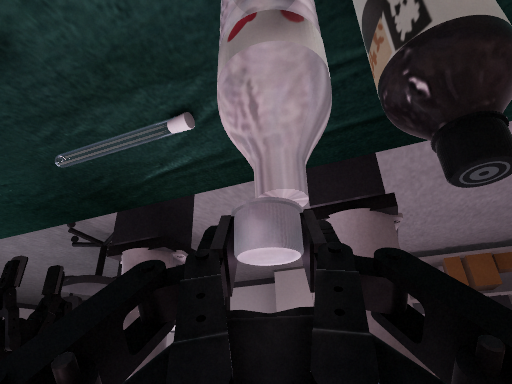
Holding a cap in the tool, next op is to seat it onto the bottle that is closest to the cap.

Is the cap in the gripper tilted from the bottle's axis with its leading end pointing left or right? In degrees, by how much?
0°
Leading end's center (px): [266, 212]
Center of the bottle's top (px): [282, 201]
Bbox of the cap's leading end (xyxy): [231, 196, 302, 226]
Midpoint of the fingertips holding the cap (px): [268, 236]
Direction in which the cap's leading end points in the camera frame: [-0.03, -0.88, 0.46]
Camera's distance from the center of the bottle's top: 15.6 cm
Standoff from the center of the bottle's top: 5.5 mm
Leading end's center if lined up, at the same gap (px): [282, 212]
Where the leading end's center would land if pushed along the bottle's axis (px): [266, 202]
